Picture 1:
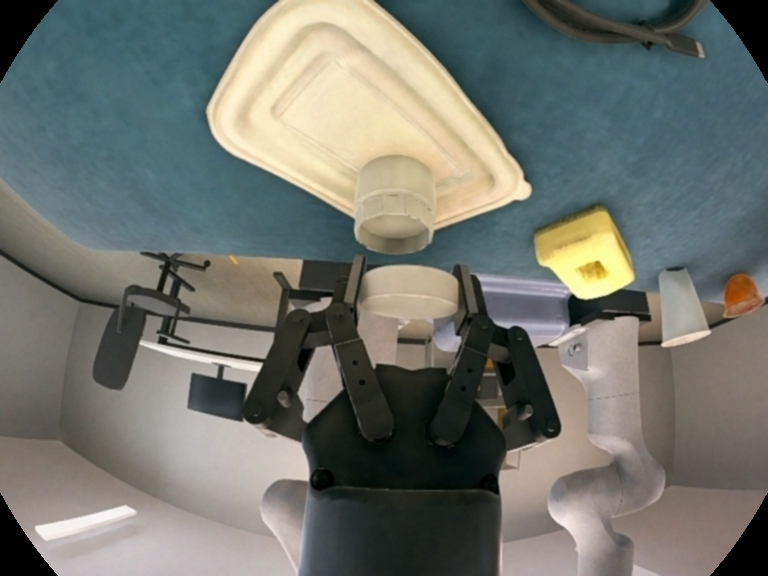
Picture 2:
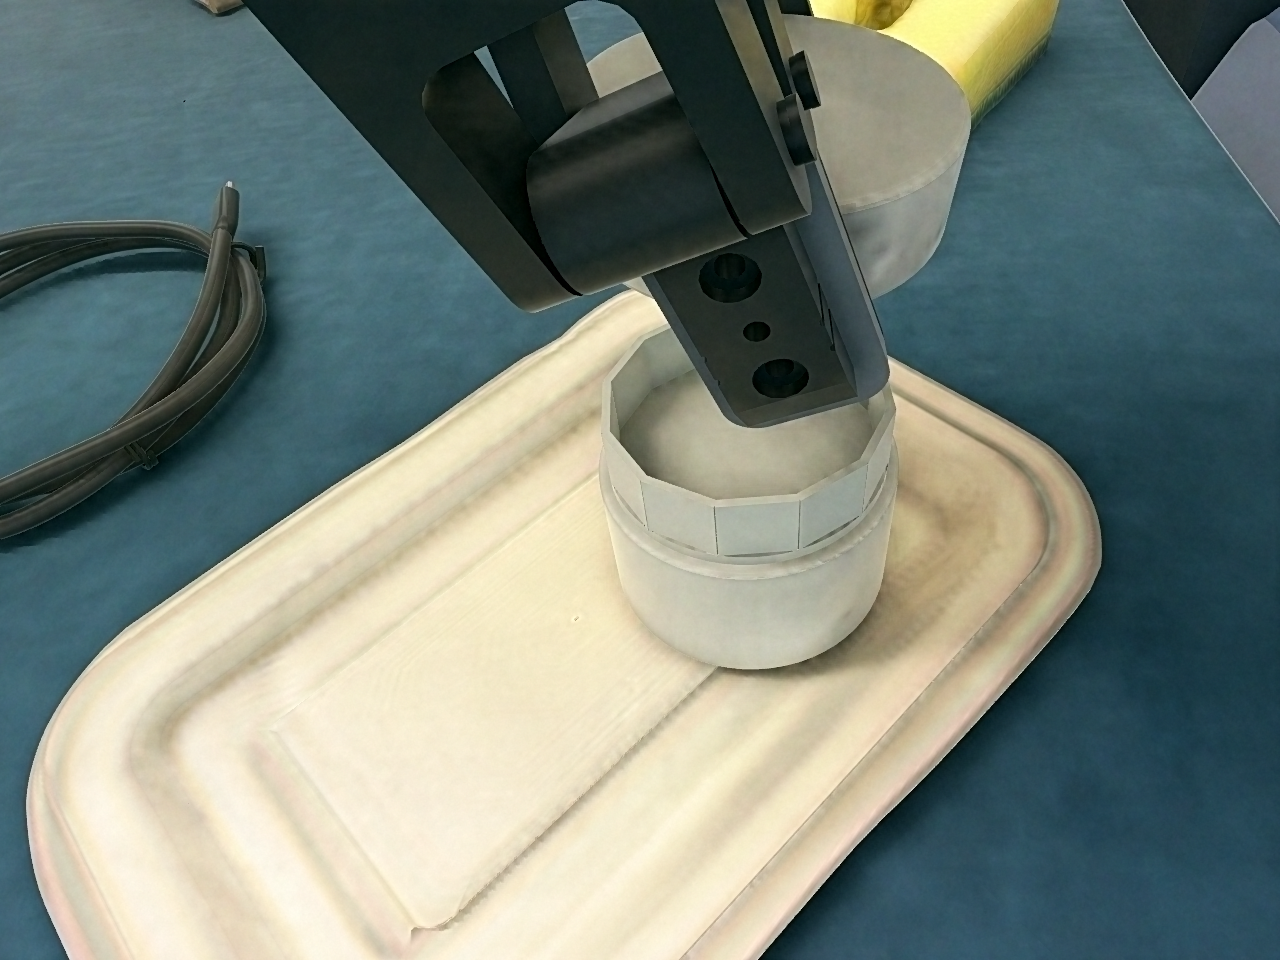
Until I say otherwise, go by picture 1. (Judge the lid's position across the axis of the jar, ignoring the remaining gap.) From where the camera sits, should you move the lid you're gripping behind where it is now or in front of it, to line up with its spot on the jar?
In front
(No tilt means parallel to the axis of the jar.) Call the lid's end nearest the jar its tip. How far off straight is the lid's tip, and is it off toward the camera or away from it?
4.5°, toward the camera
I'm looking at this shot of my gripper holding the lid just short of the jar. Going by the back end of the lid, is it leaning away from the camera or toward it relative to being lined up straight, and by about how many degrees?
Away from the camera, 4.5°
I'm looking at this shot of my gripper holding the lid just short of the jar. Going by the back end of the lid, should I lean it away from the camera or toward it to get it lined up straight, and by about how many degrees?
Toward the camera, 4.5°
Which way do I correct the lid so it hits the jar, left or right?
left
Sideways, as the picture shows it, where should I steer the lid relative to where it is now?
Further left
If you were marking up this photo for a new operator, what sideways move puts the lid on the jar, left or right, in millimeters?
Left, 10.7 mm
